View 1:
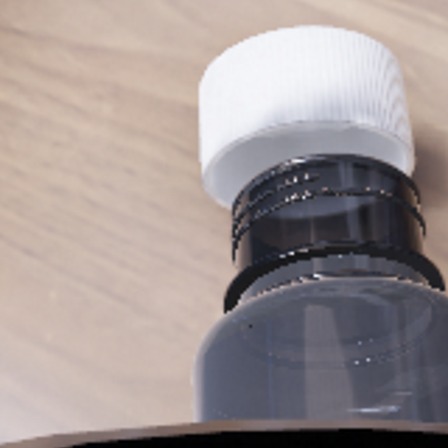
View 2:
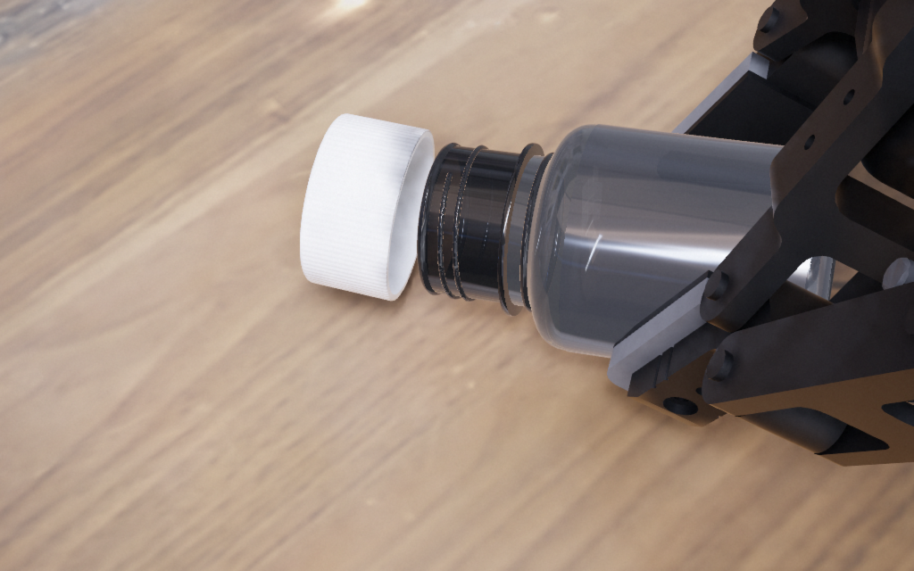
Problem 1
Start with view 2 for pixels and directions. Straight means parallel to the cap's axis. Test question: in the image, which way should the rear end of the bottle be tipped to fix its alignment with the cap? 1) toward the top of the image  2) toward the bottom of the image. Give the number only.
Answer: 2
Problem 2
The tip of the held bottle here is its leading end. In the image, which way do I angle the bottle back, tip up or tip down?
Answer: Tip up
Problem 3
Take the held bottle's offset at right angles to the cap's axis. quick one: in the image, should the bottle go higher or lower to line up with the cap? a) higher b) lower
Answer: b
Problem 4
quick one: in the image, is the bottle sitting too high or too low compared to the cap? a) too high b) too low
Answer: a
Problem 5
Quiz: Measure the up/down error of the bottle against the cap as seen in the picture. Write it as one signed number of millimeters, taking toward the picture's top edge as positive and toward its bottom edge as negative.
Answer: +1 mm
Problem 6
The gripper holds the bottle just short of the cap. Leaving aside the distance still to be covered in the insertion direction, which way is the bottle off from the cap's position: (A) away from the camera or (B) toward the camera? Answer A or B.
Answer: A
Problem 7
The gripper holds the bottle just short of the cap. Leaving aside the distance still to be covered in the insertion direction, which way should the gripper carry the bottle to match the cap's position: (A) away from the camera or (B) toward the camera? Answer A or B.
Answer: B
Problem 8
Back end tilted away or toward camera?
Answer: toward
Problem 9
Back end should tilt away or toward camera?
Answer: away
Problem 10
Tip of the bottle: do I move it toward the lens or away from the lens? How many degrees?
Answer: Toward the lens, 7.0°
